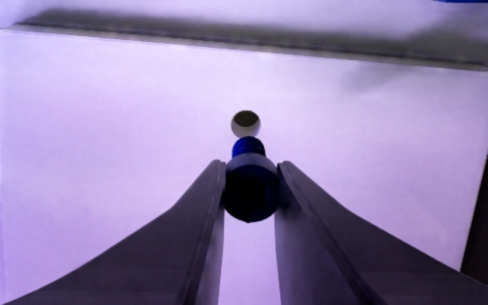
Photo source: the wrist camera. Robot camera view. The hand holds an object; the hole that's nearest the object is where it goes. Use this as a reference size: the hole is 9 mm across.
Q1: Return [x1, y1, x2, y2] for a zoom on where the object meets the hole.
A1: [170, 50, 330, 210]
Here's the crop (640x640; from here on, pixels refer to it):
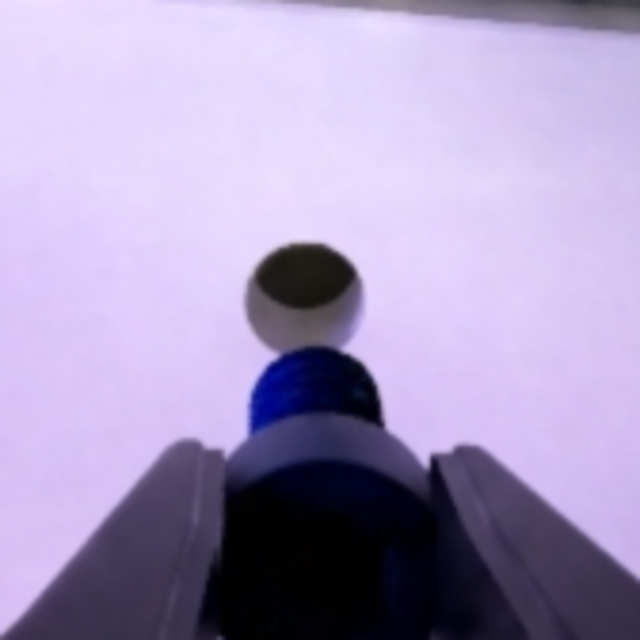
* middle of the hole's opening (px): [306, 301]
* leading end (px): [315, 406]
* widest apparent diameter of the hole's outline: 119 px
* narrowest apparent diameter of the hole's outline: 113 px
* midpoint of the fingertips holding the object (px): [311, 498]
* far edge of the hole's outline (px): [309, 358]
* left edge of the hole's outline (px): [246, 304]
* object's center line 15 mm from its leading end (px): [317, 490]
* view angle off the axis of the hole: 15°
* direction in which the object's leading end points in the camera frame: [0.00, -0.32, 0.95]
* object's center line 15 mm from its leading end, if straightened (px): [320, 489]
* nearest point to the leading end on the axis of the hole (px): [313, 430]
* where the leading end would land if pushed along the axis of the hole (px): [308, 280]

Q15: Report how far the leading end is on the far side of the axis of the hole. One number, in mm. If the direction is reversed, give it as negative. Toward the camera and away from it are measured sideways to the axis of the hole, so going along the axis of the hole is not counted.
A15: -1.6
